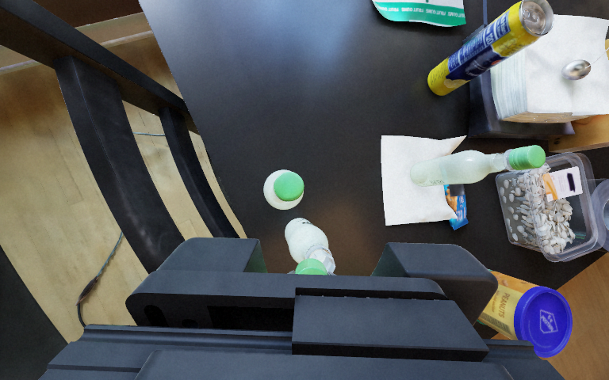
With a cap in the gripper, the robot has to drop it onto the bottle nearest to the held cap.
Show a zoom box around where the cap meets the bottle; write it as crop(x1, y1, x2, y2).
crop(240, 200, 350, 310)
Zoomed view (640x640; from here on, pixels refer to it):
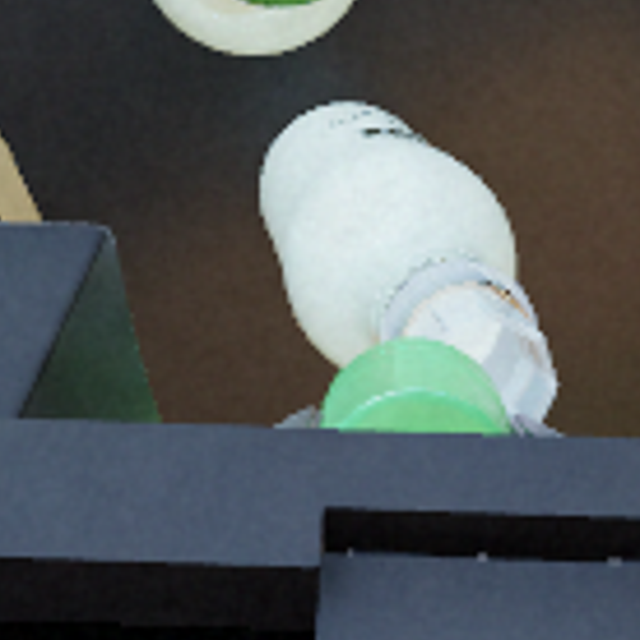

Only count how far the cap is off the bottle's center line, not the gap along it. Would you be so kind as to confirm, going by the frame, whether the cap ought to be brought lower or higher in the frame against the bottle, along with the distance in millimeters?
Higher, 2.5 mm
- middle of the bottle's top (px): (490, 383)
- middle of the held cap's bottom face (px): (413, 430)
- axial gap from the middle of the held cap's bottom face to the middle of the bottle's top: 8.7 mm

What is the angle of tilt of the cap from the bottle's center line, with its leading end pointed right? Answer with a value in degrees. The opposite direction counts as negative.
10

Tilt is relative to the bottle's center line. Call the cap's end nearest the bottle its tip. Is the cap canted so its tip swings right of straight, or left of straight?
Right
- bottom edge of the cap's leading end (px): (413, 525)
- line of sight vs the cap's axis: 23°
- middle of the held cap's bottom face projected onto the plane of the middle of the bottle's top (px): (401, 406)
